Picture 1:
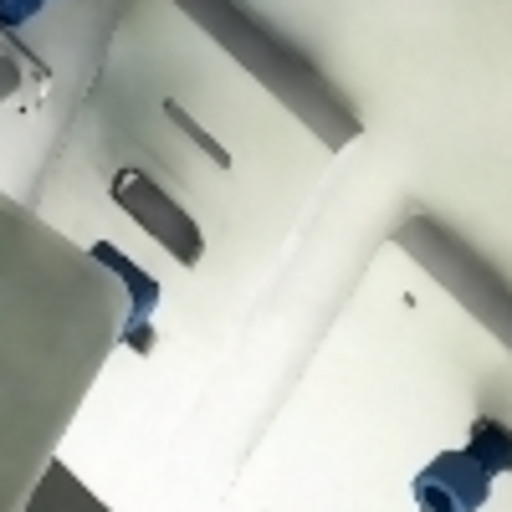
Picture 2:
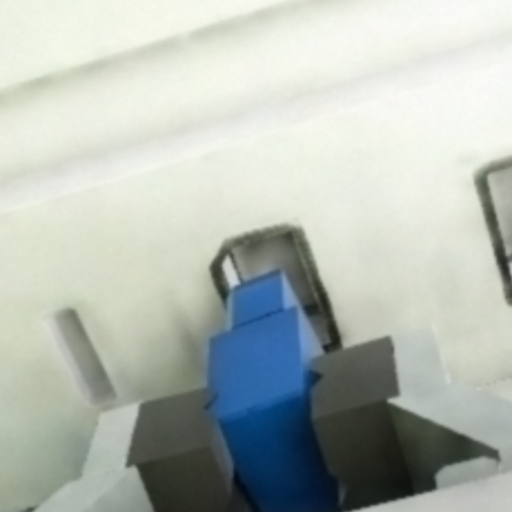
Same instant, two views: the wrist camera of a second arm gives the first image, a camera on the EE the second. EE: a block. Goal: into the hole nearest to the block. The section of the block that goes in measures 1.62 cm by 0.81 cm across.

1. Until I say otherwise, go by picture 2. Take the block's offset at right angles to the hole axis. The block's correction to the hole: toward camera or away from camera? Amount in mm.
Away from camera, 4.8 mm.
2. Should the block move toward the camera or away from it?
away
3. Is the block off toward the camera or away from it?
toward
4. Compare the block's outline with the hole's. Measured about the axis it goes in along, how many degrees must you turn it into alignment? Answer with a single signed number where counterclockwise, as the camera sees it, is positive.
-6.2 degrees
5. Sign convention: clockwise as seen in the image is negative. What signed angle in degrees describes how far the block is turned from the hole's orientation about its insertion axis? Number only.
6.2
